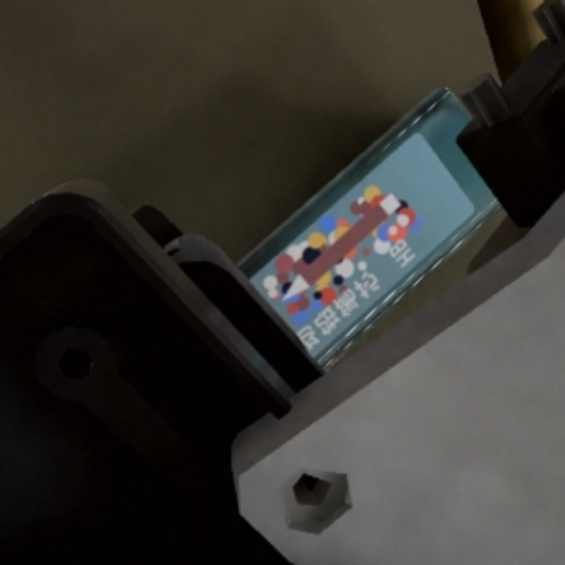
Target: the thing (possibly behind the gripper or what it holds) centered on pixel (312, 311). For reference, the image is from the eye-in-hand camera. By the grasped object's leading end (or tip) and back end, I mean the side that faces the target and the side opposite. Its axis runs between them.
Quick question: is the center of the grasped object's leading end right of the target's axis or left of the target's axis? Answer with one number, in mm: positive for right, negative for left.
-5
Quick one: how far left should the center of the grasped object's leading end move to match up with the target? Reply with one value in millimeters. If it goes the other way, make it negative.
-5
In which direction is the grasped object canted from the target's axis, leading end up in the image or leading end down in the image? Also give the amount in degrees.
3° down
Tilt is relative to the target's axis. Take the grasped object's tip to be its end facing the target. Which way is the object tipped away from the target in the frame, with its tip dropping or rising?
dropping
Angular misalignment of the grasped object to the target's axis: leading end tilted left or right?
Left
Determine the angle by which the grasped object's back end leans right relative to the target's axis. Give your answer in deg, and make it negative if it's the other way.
+3
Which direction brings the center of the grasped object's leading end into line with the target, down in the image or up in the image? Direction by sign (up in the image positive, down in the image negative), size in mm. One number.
-7
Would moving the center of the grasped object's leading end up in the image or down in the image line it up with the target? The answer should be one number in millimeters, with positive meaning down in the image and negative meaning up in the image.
+7
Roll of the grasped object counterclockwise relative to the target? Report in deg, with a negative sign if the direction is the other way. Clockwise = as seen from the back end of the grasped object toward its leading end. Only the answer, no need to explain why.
-2
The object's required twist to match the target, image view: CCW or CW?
CCW
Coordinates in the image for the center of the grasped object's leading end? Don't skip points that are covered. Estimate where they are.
[297, 291]
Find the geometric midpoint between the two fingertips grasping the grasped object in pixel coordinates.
[193, 386]
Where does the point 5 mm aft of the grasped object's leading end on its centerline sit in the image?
[302, 295]
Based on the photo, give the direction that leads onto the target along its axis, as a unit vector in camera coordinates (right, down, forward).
[-0.19, -0.22, 0.96]
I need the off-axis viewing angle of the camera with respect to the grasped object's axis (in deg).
18
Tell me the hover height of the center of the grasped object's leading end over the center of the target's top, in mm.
6
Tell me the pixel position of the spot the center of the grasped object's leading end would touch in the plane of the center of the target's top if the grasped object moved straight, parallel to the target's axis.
[293, 285]
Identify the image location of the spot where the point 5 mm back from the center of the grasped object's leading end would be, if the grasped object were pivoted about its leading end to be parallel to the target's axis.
[301, 296]
